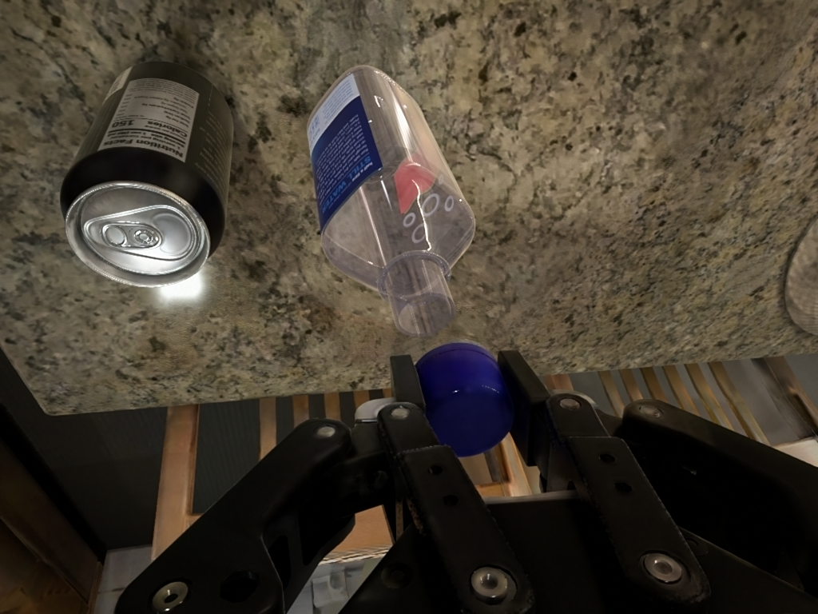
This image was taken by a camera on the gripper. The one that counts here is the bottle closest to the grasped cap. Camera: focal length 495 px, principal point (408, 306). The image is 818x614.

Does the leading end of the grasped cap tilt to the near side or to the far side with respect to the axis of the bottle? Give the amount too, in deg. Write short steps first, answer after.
If it were straight, the grasped cap would be seen about 57° from end-on
It's seen about 40° from end-on
Its tail end leans 57 - 40 = 17° to the near side, so its leading end points to the far side
Answer: far side, 17°
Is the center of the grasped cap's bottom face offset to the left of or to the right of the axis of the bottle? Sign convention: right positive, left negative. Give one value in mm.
3.0
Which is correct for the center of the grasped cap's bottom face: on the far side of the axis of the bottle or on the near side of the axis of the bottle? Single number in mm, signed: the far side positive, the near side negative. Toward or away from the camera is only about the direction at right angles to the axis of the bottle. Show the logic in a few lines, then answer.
Leading end at (454, 380), bottle at (425, 315)
Gap along the axis ≈ 37.8 mm
Pushed straight on, it lands at (429, 302)
Its miss has a component of 11.4 px to the near side
Scale that way ≈ 1.69 px/mm
Offset = 11.4 / 1.69 = 6.7 mm
Answer: -6.7
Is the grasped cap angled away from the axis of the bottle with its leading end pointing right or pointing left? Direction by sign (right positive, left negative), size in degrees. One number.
2
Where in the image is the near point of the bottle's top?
(418, 294)
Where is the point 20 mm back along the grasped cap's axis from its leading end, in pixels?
(466, 421)
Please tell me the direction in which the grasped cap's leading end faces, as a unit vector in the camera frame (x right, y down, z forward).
[-0.10, -0.50, 0.86]
